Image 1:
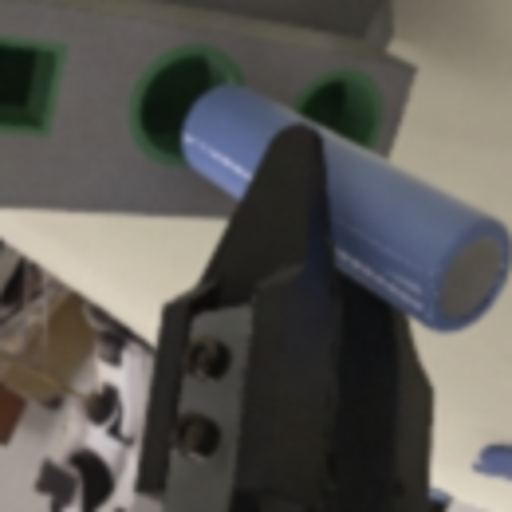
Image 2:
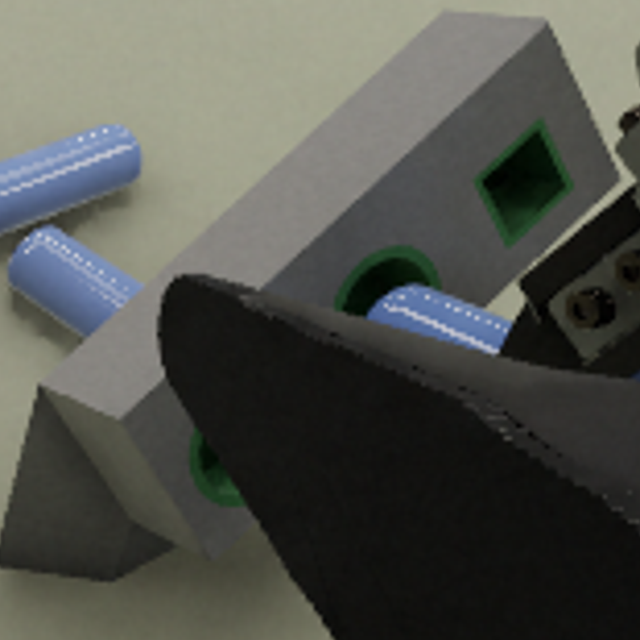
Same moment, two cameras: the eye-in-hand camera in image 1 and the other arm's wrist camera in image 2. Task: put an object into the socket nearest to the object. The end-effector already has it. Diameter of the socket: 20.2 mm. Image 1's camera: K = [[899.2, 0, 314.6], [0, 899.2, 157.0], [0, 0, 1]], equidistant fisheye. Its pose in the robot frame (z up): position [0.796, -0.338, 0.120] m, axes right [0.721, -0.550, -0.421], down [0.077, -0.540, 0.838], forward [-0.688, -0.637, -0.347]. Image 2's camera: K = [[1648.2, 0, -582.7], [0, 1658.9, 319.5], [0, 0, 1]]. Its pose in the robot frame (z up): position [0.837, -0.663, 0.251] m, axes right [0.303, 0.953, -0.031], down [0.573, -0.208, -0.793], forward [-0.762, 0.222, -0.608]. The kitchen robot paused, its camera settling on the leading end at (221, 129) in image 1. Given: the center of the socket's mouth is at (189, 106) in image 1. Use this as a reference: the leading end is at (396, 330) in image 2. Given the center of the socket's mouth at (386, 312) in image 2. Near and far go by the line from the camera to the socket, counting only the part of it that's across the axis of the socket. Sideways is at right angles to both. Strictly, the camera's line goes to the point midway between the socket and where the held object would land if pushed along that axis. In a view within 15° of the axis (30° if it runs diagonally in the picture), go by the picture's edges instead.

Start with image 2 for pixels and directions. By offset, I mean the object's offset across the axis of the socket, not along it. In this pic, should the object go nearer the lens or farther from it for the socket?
Farther
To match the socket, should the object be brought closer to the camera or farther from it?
Farther
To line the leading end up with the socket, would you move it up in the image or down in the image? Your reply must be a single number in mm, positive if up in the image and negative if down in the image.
2.6
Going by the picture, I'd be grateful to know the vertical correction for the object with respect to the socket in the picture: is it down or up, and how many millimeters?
Up, 2.6 mm
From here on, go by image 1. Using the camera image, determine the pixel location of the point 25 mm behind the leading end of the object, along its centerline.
(300, 176)
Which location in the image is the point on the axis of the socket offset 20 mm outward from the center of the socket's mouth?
(236, 145)
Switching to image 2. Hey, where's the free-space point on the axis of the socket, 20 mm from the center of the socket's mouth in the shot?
(481, 340)
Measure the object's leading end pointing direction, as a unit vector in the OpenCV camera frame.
[-0.23, -0.34, 0.91]
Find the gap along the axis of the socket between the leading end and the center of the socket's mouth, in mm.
6.8
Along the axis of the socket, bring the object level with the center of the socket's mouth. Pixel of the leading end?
(366, 321)
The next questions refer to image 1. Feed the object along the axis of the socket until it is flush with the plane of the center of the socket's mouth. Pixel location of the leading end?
(205, 116)
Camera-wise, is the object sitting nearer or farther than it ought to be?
farther
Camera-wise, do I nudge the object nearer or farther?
nearer
